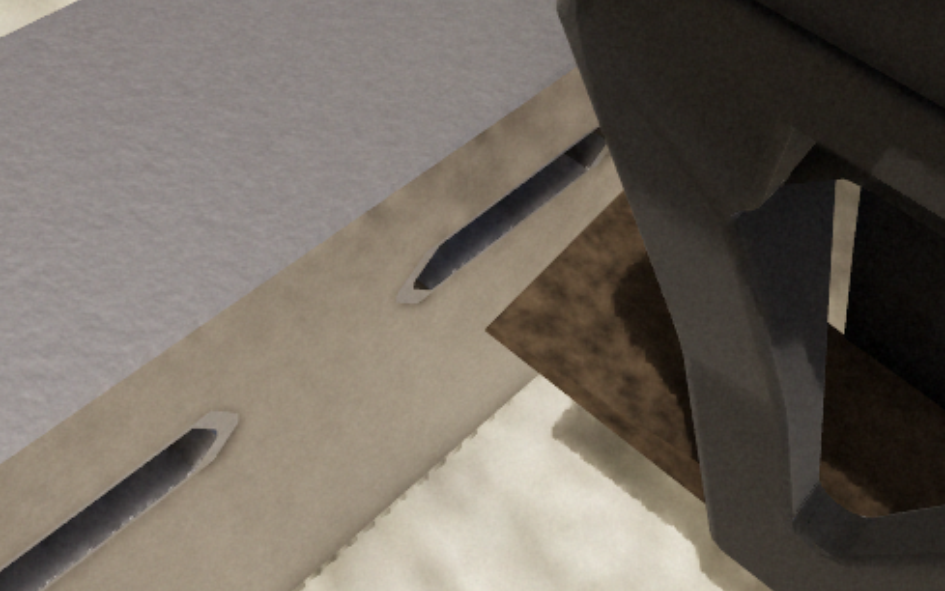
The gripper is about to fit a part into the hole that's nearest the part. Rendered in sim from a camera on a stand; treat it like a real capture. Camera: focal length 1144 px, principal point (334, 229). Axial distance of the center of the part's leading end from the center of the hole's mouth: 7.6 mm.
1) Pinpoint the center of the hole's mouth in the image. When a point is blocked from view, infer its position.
(518, 205)
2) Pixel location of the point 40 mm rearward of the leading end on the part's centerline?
(855, 479)
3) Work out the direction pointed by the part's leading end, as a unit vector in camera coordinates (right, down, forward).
[-0.74, -0.62, 0.26]
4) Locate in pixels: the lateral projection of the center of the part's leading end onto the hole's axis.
(567, 242)
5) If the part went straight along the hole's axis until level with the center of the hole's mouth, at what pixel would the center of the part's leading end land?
(515, 210)
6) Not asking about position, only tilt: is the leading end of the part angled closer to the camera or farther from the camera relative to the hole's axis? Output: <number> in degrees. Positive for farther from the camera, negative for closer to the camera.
-11
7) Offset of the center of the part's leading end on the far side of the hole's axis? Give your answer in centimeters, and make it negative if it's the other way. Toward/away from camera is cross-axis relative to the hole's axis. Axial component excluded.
0.03
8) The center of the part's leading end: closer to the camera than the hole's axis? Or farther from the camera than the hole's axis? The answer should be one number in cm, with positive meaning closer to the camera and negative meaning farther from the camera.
-0.03
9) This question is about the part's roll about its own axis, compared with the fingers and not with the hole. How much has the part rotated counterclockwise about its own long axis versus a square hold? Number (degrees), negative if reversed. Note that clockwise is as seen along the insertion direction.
-6
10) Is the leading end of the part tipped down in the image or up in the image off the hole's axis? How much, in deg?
Up, 2°
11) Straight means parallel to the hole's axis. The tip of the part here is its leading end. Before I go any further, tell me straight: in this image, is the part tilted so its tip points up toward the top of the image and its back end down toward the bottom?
Yes
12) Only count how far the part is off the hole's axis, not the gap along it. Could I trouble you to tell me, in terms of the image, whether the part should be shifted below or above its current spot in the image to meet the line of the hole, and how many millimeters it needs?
Above, 0.7 mm
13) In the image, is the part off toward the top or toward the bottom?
Bottom
